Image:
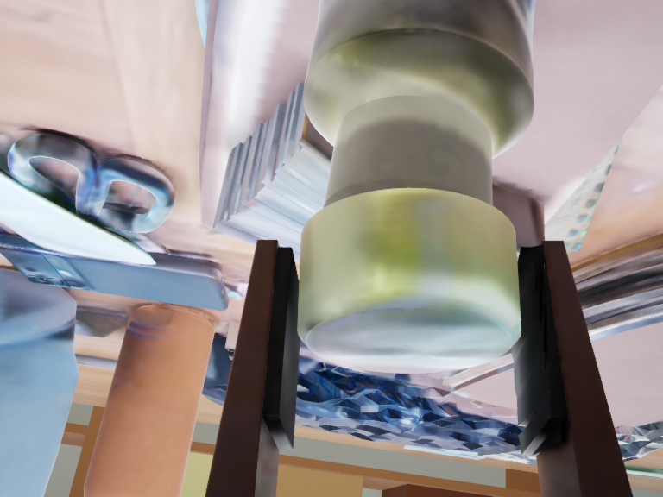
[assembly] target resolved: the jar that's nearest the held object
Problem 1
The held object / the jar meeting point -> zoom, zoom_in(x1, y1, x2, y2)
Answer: zoom_in(250, 100, 540, 390)
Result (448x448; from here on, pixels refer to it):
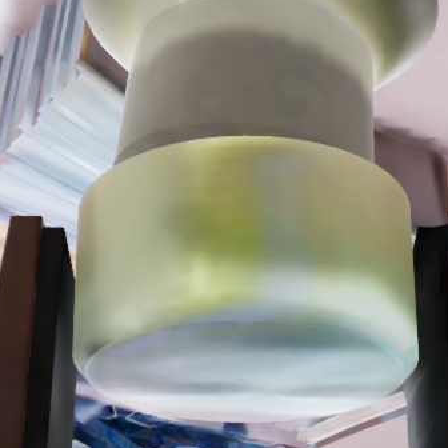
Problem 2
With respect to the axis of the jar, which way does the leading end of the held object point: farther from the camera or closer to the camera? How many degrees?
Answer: 1° farther
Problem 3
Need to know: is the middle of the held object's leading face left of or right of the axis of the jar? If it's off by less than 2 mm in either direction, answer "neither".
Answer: neither
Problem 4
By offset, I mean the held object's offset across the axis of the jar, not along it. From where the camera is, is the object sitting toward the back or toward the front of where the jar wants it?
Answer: front
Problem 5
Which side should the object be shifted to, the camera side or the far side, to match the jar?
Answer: The far side, 3 mm.
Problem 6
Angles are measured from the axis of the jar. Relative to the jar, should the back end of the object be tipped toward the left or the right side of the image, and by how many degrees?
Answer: Toward the left side, 5 degrees
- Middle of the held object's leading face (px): (241, 224)
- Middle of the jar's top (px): (240, 190)
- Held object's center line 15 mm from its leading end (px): (243, 323)
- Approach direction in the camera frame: [0.12, -0.90, 0.42]
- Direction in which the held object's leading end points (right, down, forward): [0.03, -0.90, 0.44]
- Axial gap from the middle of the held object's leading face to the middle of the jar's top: 7 mm
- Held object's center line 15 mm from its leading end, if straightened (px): (233, 323)
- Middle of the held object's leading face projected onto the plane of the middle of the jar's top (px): (245, 182)
